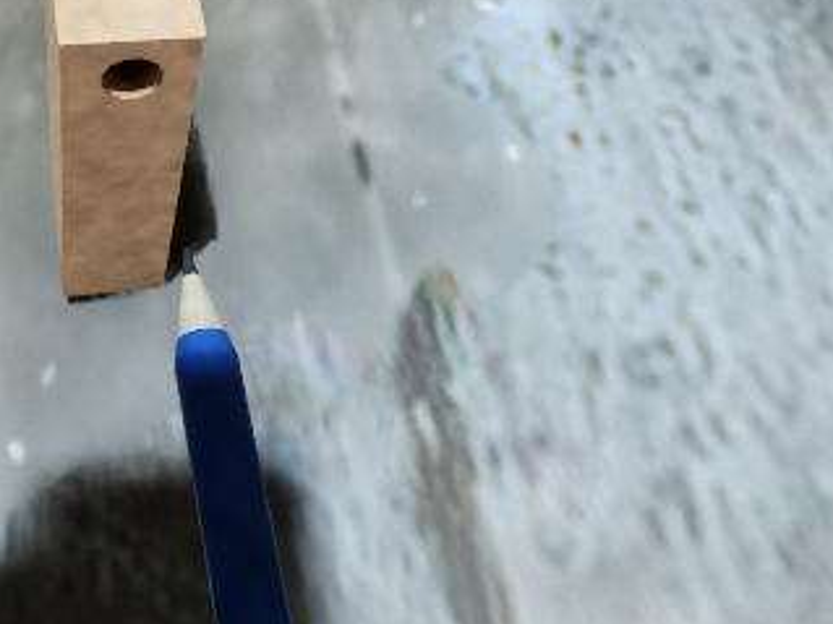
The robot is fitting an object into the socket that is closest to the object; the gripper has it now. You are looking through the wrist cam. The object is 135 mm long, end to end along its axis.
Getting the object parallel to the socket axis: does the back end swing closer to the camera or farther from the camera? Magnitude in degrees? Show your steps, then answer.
If it were straight, the object would be seen about 62° from end-on
It's seen about 63° from end-on
Its back end leans 63 - 62 = 1° farther from the camera, so its leading end points closer to the camera
Final answer: closer, 1 degree

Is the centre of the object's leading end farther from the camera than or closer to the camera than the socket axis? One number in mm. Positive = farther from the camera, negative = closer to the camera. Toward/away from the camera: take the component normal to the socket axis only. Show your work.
Leading end at x=185, y=248, socket at x=132, y=79
Gap along the axis ≈ 24.1 mm
Pushed straight in, it lands at x=159, y=95
Its miss has a component of 20.4 px farther from the camera
Scale that way ≈ 4.48 px/mm
Offset = 20.4 / 4.48 = 4.6 mm
Final answer: 4.6

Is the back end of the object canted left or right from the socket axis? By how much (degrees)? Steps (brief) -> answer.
Leading end at x=185, y=248
30 mm back along its center line: x=230, y=494
If it were straight, that would be at x=227, y=494
The difference has a component of 2.8 px right
At about 9.33 px/mm, that's 2.8 / 9.33 = 0.3 mm
Its back end leans asin(0.3 / 30) = 1° that way, so its leading end points left
Final answer: right, 1 degree
